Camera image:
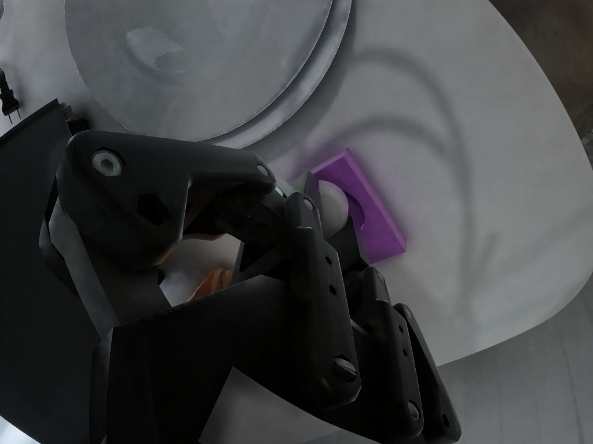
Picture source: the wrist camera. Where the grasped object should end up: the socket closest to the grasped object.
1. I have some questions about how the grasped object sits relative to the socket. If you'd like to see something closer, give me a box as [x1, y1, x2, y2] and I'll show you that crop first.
[230, 120, 410, 300]
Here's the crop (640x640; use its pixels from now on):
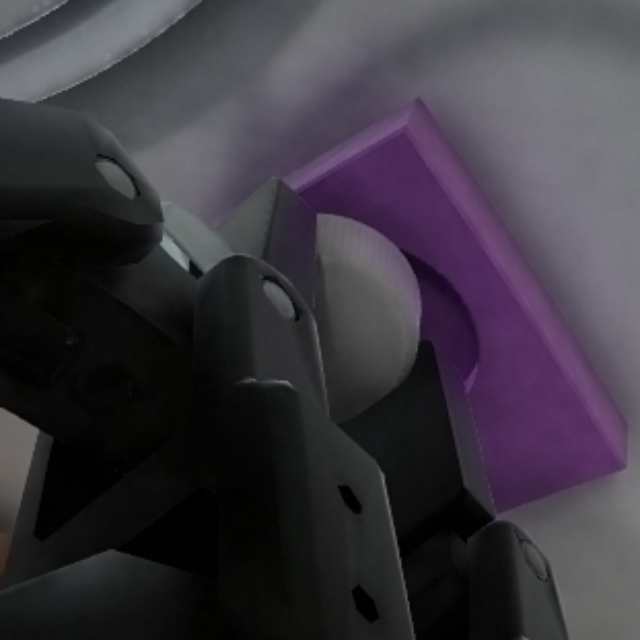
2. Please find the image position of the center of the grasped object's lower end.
(316, 306)
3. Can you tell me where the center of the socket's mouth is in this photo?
(363, 343)
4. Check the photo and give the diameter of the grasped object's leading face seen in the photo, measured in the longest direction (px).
207
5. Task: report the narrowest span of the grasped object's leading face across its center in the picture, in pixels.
177
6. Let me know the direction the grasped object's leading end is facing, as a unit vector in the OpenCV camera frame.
[0.11, -0.56, 0.82]
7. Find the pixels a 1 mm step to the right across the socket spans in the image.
6.9
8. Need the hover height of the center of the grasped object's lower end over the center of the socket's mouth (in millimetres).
5
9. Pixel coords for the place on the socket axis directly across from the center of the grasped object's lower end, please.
(355, 361)
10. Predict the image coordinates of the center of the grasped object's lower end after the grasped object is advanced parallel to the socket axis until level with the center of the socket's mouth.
(325, 289)
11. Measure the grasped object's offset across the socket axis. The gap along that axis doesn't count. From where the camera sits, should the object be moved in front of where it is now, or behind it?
behind
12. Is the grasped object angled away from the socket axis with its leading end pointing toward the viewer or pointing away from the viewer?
Away
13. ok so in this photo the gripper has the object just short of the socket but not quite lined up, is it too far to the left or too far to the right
too far to the left
